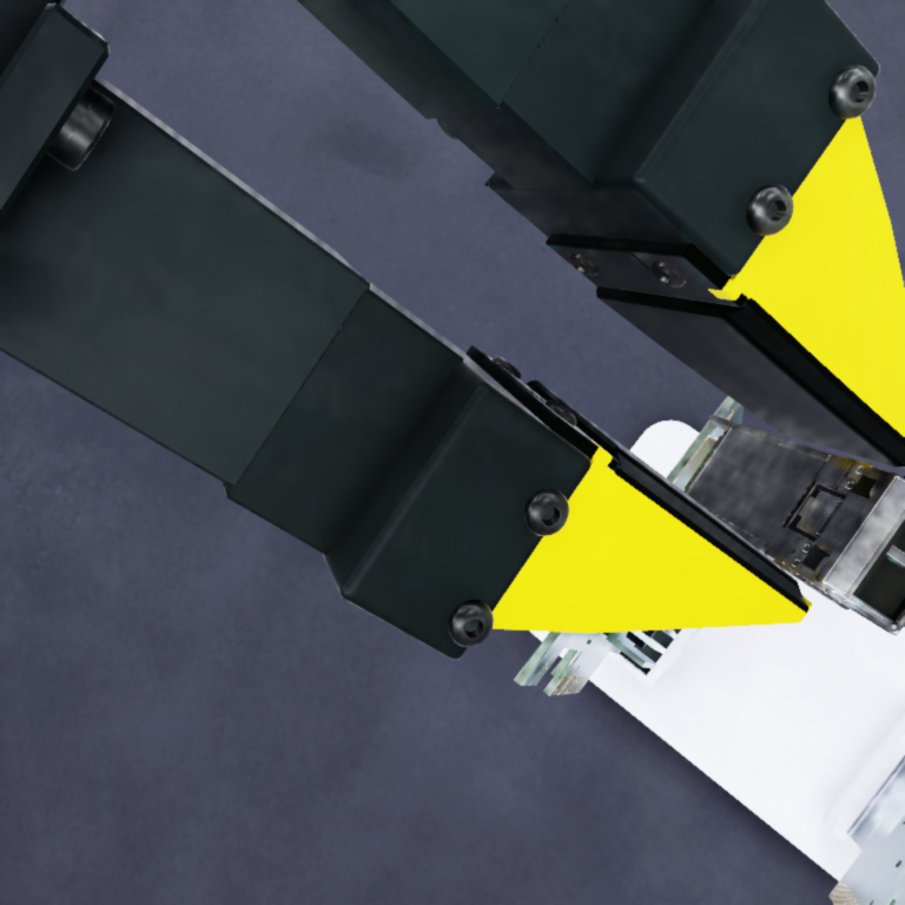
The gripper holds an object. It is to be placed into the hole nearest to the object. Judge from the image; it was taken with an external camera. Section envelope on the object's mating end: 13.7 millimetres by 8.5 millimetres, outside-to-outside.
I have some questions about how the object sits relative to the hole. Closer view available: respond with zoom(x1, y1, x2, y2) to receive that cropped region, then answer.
zoom(495, 270, 905, 680)
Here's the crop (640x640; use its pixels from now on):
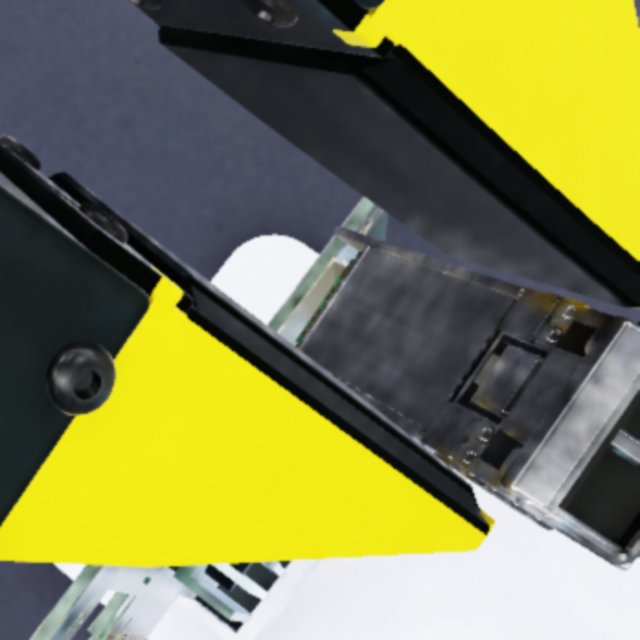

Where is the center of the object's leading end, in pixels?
[329, 305]

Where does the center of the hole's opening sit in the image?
[332, 338]

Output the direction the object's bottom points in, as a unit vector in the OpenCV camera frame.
[-0.11, -0.15, 0.98]

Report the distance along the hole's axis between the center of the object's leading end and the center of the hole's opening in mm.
Unclear when looking along the axis: about 15 to 34 mm. A look from the side would help.

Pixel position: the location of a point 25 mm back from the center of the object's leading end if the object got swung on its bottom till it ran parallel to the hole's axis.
[327, 248]

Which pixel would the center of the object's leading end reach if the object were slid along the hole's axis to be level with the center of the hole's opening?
[330, 337]

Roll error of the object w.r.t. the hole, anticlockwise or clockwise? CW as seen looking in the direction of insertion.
Anticlockwise

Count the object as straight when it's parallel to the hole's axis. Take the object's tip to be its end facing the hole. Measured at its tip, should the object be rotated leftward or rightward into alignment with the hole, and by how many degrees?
Rightward, 19°

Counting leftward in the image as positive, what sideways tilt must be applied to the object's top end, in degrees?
19°

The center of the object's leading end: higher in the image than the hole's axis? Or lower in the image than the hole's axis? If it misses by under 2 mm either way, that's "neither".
neither

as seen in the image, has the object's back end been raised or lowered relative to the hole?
it's been lowered.

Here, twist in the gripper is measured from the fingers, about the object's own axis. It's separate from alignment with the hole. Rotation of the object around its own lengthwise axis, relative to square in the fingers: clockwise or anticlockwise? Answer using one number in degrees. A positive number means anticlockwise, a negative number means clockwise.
1
